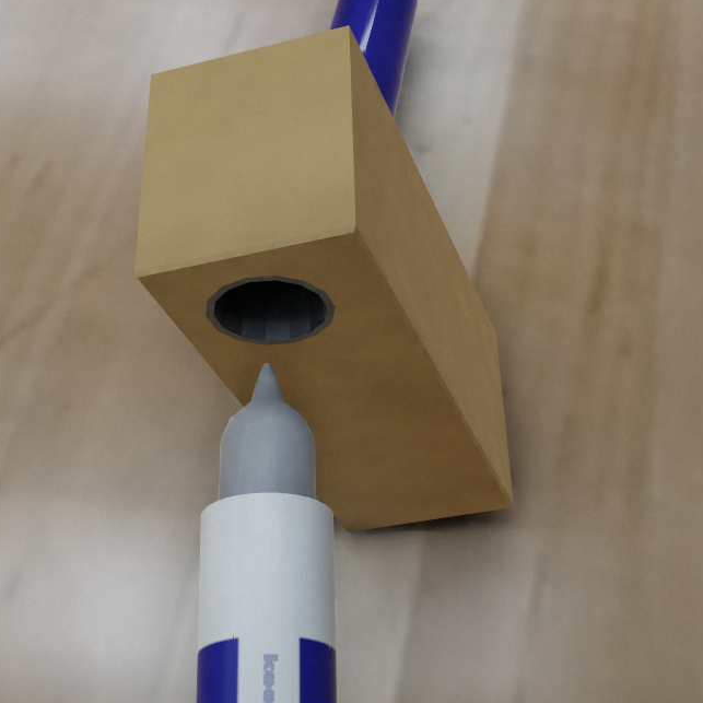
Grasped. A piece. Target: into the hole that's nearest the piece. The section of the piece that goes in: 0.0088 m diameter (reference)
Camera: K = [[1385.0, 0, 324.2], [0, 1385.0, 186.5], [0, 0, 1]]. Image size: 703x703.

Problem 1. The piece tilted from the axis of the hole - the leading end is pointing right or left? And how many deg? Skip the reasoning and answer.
1 degree left
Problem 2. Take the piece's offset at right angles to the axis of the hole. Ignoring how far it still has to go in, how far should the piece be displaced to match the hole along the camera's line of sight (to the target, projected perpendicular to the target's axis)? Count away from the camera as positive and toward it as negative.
-3.4 mm
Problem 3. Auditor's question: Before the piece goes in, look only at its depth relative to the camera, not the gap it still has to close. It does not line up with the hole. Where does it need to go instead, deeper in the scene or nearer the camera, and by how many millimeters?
Nearer the camera, 3.4 mm
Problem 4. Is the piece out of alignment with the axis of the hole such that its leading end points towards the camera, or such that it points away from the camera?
towards
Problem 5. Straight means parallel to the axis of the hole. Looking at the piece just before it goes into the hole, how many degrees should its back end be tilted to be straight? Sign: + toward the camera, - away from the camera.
+4°
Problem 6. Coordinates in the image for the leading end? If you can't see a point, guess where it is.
(267, 364)
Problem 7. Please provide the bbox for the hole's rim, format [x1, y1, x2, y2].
[214, 281, 326, 340]
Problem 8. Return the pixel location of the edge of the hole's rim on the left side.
(213, 311)
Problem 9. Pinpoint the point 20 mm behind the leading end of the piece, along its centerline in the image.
(266, 573)
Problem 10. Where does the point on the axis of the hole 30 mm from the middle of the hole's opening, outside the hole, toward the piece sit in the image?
(266, 625)
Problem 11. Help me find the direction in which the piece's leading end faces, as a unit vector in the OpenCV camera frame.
[-0.02, -0.84, 0.55]
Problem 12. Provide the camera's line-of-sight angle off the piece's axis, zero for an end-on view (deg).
64
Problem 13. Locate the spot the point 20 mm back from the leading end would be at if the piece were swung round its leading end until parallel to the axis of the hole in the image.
(264, 568)
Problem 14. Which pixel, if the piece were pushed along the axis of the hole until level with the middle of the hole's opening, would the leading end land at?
(267, 330)
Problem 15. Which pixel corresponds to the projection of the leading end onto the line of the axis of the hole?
(269, 346)
